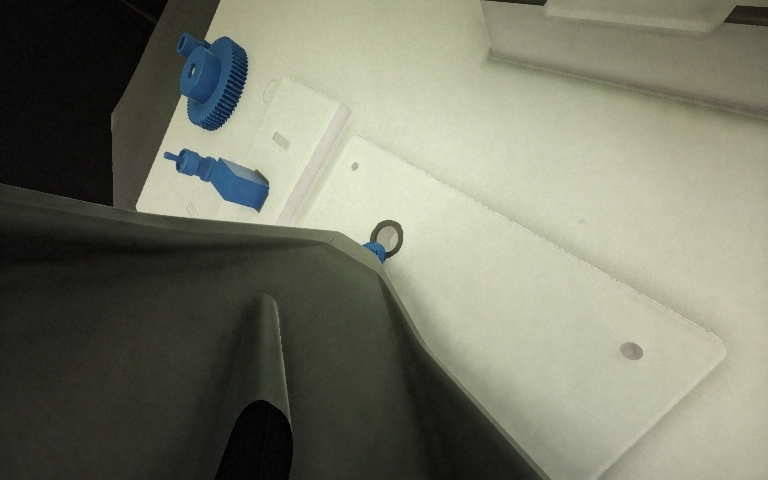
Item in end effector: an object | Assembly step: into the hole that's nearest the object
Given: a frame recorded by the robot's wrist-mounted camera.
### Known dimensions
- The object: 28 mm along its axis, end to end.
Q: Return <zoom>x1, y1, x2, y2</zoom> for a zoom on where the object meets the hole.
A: <zoom>310, 190, 430, 310</zoom>
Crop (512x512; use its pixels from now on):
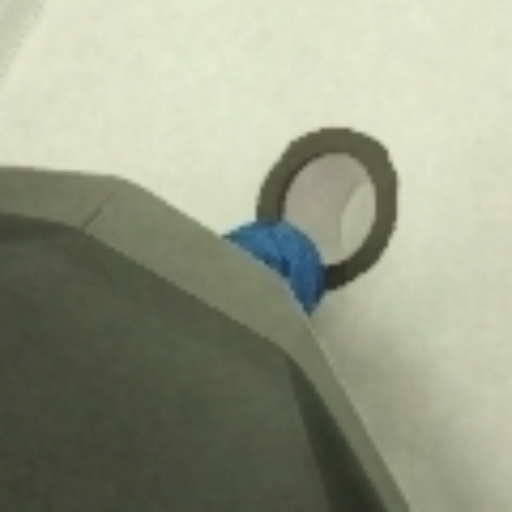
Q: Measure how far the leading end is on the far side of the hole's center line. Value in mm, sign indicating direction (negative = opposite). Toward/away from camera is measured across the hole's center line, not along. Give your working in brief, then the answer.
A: Leading end at (271, 274), hole at (325, 208)
Gap along the axis ≈ 4.5 mm
Pushed straight in, it lands at (304, 280)
Its miss has a component of 3.9 px further from the camera
Scale that way ≈ 10.96 px/mm
Offset = 3.9 / 10.96 = 0.4 mm
Answer: 0.4
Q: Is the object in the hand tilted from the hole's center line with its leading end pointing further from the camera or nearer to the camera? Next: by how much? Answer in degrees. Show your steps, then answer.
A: Leading end at (271, 274)
10 mm back along its center line: (221, 307)
If it were straight, that would be at (185, 259)
The difference has a component of 38.0 px nearer to the camera
At about 12.11 px/mm, that's 38.0 / 12.11 = 3.1 mm
Its rear end leans asin(3.1 / 10) = 18° that way, so its leading end points further from the camera
Answer: further, 18°
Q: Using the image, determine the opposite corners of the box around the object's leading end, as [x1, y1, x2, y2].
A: [218, 219, 325, 329]
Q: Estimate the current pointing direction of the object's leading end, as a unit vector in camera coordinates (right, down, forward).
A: [0.29, -0.16, 0.94]
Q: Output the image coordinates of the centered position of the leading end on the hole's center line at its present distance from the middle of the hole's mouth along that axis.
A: (292, 199)
